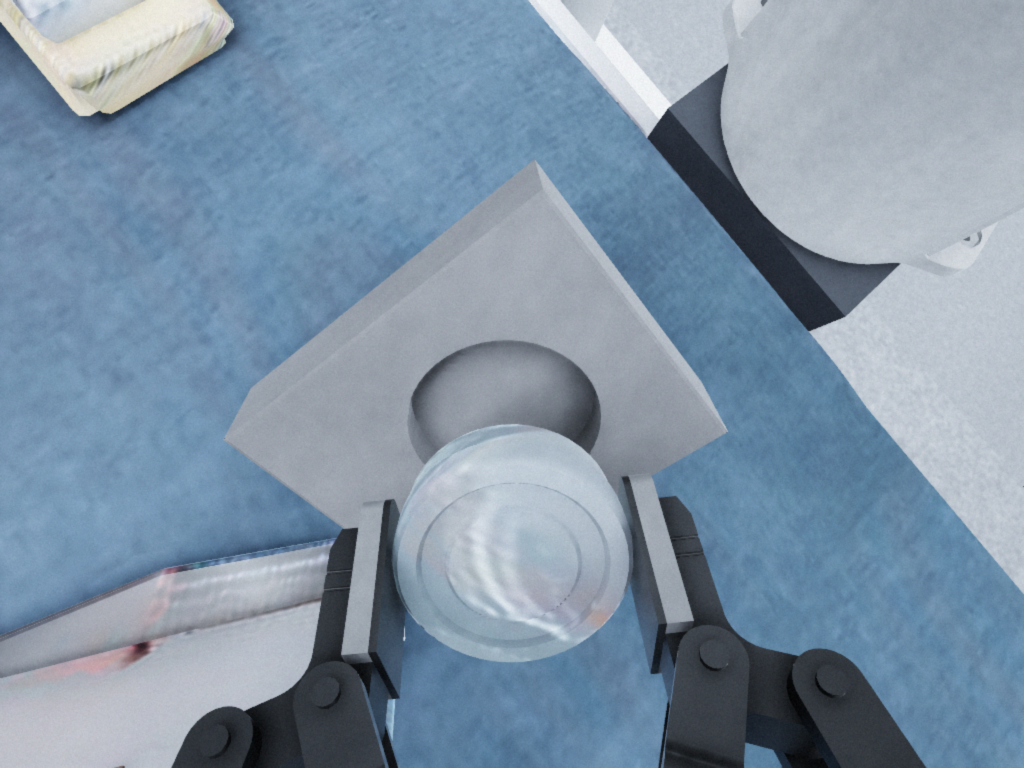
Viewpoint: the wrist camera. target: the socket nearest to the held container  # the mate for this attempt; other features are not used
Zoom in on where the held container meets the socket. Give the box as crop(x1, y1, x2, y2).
crop(340, 250, 750, 660)
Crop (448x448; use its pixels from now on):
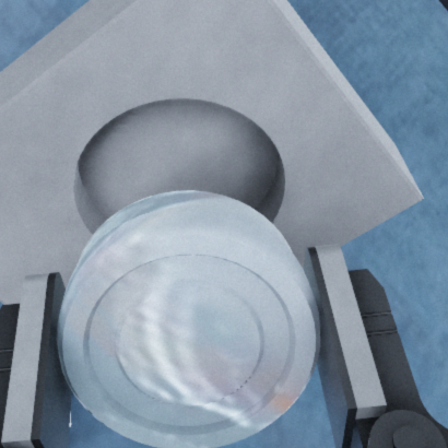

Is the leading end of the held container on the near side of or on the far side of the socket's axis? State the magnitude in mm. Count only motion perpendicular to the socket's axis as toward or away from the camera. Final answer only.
Far side, 0.5 mm

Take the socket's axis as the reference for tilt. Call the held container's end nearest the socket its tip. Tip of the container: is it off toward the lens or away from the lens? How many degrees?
Away from the lens, 13.9°

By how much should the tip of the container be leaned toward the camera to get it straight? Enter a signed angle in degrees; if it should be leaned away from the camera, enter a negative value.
13.9°
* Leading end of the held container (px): [186, 290]
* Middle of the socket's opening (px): [179, 190]
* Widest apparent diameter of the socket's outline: 212 px
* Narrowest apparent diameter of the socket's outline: 169 px
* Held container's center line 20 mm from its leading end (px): [189, 343]
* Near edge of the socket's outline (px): [174, 98]
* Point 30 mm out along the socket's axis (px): [184, 267]
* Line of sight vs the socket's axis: 36.9 degrees
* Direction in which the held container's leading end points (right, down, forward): [-0.03, -0.33, 0.94]
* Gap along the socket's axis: 37.2 mm
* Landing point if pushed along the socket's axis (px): [181, 192]
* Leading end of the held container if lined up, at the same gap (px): [185, 289]
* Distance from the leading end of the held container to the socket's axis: 0.6 mm
